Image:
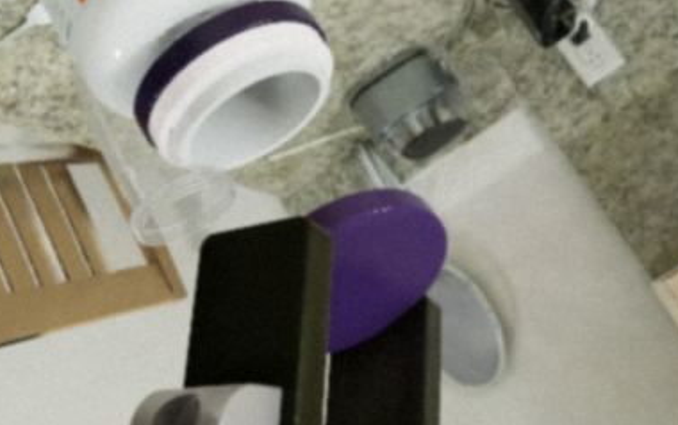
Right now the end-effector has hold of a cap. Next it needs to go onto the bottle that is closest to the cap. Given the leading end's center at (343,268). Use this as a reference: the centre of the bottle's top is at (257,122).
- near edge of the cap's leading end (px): (309,212)
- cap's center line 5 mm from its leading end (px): (356,288)
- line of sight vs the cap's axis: 56°
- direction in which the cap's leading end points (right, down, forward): [-0.43, -0.71, 0.56]
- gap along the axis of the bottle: 32.7 mm
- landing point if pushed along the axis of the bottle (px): (257,122)
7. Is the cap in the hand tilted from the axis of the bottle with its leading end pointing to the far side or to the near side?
far side
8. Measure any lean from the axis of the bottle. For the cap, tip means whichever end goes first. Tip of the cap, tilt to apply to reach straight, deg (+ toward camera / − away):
23°
